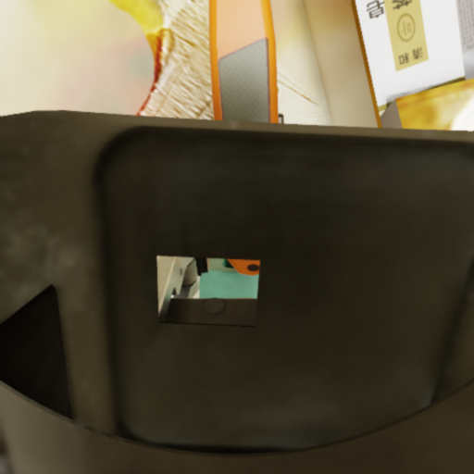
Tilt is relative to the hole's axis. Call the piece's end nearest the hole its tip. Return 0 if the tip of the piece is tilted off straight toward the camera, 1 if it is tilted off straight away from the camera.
1

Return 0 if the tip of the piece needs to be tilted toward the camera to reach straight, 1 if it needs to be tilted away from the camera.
0

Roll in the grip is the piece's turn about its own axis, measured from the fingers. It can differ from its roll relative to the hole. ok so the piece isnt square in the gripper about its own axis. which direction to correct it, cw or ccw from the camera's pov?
ccw

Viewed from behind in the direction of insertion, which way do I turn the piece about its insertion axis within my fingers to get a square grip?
Anticlockwise

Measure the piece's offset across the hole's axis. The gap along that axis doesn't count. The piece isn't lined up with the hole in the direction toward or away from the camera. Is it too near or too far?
Too near

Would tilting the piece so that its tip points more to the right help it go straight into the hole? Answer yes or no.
no

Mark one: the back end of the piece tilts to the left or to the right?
left
